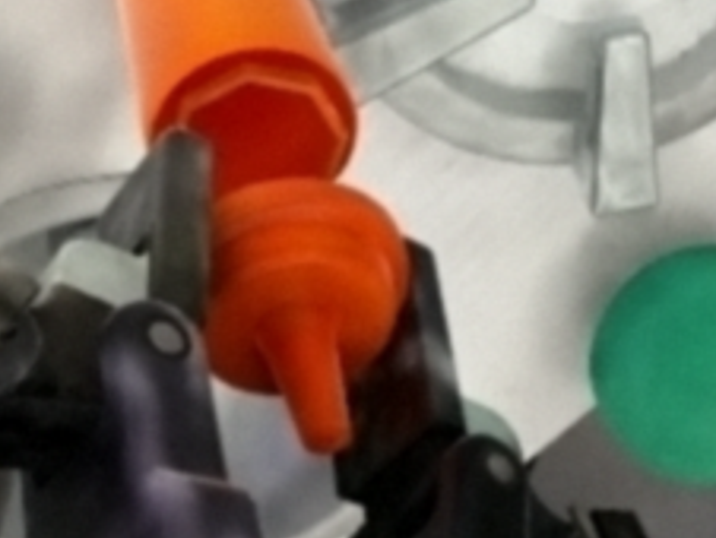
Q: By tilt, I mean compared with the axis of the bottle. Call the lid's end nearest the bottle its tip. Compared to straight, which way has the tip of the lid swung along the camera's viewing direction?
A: Toward the camera
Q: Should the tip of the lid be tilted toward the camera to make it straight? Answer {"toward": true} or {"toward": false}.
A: {"toward": false}
